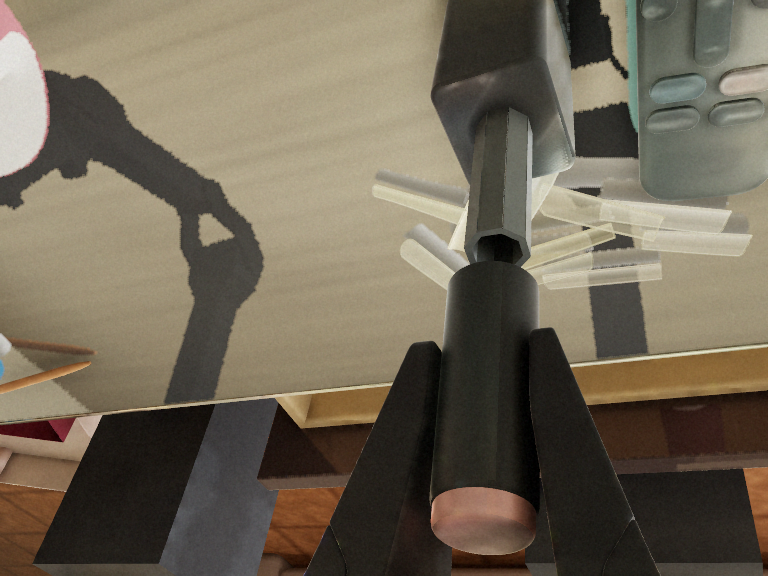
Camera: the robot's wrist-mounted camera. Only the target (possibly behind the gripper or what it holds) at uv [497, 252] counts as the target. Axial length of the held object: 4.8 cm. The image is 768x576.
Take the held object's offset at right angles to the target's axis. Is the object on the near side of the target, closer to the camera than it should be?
No
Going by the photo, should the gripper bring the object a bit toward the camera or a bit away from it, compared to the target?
A bit toward the camera, 2.2 mm.
